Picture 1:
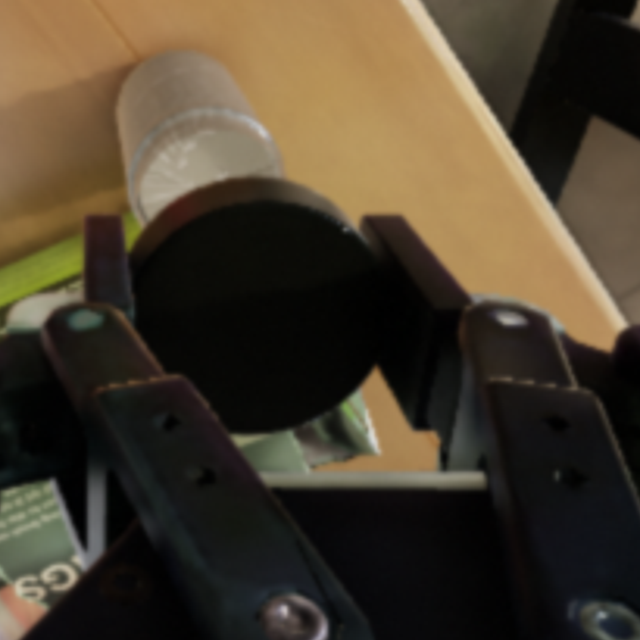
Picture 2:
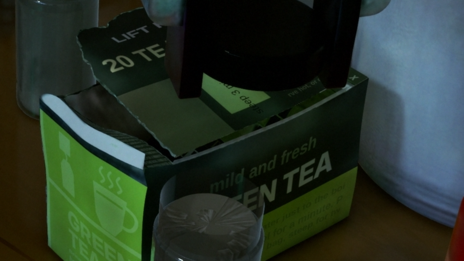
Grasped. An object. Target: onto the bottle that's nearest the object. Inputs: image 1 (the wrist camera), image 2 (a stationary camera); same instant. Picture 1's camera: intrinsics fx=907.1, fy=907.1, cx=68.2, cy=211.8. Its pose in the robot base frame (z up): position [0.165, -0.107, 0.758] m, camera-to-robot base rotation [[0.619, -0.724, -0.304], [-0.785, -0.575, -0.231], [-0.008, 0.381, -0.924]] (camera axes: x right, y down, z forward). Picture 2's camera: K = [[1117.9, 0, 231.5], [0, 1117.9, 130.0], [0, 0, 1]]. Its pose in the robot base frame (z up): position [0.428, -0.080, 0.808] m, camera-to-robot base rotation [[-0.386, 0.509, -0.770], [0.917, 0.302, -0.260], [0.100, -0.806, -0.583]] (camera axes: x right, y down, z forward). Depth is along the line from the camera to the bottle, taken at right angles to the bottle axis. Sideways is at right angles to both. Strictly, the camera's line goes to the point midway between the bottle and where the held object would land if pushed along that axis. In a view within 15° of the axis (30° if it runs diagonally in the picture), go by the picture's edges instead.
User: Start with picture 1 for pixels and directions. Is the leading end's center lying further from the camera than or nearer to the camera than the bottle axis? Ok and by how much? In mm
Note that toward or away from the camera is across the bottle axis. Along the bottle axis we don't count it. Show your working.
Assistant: Picture 1: leading end at [244, 293], bottle at [207, 187]
Picture 2: leading end at [255, 54], bottle at [209, 223]
Let g be the gap along the axis, d the offset away from picture 1's camera, and s the offset to the right in picture 1
s ≈ -0.5 mm
In picture 1 it looks 20.1 mm out along the axis: 0.38 g + 0.92 d = 20.1
In picture 2 it looks 57.7 mm out along the axis: 0.76 g + 0.49 d - 0.43 s = 57.7
Solving: g = 83.9 mm, d = -12.8 mm
Answer: 12.8 mm nearer
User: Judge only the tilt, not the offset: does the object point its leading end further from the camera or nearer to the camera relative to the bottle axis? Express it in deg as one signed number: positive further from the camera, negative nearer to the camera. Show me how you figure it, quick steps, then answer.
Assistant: If it were straight, the object would be seen about 29° from end-on
It's seen about 29° from end-on
Its rear end leans 29 - 29 = 0°
Answer: 0
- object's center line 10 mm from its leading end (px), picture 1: [254, 320]
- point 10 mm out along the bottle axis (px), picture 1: [212, 201]
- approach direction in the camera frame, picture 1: [0.01, -0.38, 0.92]
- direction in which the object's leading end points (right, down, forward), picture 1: [0.01, -0.39, 0.92]
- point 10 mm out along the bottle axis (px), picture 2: [212, 203]
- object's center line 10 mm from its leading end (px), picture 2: [259, 28]
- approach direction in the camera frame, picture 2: [-0.10, 0.81, 0.58]
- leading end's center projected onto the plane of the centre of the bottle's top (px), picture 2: [230, 242]
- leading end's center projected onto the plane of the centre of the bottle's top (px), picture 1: [190, 146]
